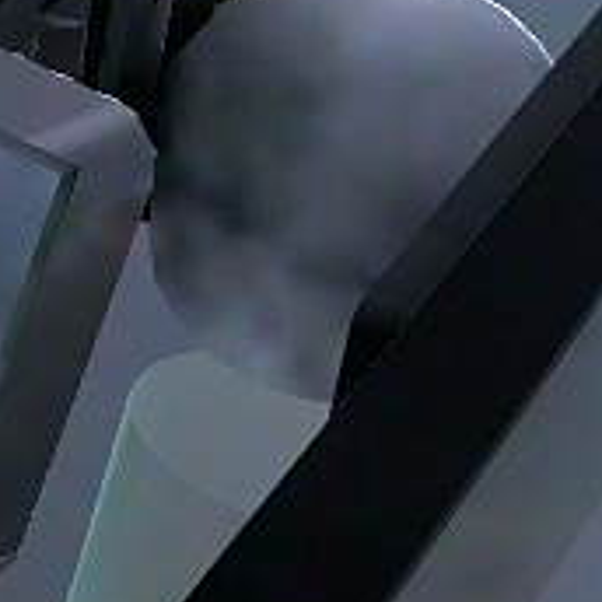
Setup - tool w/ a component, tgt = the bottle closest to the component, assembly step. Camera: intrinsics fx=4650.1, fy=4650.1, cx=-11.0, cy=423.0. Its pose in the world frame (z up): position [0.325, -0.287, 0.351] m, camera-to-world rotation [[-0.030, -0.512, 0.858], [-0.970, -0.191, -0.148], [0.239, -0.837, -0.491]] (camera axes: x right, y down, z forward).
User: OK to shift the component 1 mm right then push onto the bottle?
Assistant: No. Tilt the component's top 6 deg right and 26 deg away from the camera, pivoting on its leading end. Then make that move, and guide it straight on.

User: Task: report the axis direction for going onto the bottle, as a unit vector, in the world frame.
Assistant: [0.00, 0.00, -1.00]

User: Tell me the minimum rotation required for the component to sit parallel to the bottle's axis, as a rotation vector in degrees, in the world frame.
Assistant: [12, 24, 0]

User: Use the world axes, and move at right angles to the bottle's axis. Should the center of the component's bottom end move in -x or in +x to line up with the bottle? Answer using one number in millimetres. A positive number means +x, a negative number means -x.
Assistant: -1
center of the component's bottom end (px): [347, 252]
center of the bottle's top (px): [296, 441]
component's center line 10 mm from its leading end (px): [362, 151]
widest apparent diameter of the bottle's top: 347 px
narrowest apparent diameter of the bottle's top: 165 px
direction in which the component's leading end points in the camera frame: [-0.03, 0.58, 0.81]
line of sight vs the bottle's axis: 61 deg
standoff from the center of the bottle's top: 14 mm
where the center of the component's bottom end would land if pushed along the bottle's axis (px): [288, 436]
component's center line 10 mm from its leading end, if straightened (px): [393, 111]
